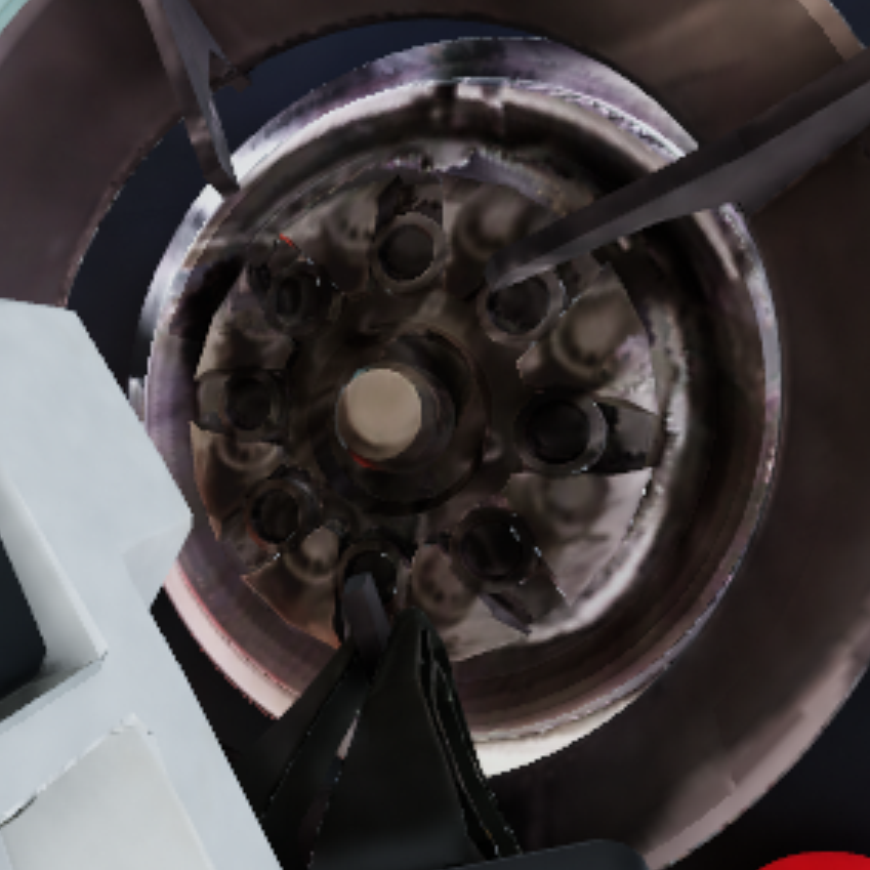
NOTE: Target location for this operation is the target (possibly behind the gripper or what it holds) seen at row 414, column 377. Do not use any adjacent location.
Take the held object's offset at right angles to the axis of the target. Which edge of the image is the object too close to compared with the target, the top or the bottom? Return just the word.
top

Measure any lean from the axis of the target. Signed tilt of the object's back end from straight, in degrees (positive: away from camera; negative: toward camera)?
-2°

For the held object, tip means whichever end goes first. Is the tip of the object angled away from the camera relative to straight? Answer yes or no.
yes

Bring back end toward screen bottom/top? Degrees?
Toward screen bottom, 3°

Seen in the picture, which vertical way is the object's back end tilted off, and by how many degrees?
Up, 3°

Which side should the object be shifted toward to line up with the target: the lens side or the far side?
the lens side
